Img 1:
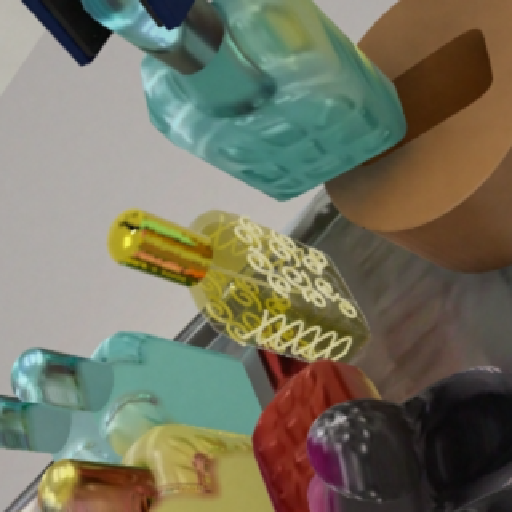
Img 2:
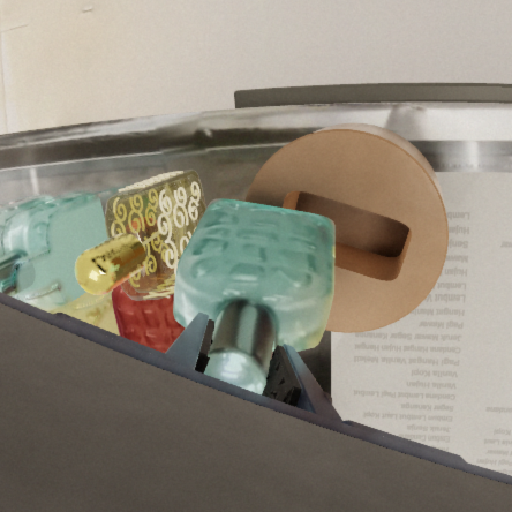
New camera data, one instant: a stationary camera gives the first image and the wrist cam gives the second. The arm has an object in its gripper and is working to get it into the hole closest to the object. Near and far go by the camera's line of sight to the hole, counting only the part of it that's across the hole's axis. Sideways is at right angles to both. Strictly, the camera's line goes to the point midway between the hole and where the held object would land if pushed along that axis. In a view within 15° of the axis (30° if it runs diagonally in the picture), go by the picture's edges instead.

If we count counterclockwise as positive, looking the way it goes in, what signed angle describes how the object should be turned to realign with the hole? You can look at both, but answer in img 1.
-3.7°
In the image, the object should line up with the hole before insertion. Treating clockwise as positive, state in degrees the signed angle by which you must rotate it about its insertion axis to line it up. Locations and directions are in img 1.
+3.7°
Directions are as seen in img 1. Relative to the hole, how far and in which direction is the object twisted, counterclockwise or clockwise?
It's twisted 3.7° counterclockwise.
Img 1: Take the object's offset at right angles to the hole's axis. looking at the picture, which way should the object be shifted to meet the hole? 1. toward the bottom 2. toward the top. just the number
2
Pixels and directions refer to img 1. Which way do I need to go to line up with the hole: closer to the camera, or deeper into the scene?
Closer to the camera.
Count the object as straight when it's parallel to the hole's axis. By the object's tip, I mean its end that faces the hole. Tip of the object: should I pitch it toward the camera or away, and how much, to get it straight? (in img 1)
Toward, 12.9°
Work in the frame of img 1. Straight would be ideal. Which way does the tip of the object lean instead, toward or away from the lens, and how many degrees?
Away from the lens, 12.9°
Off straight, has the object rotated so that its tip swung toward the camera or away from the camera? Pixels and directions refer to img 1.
Away from the camera
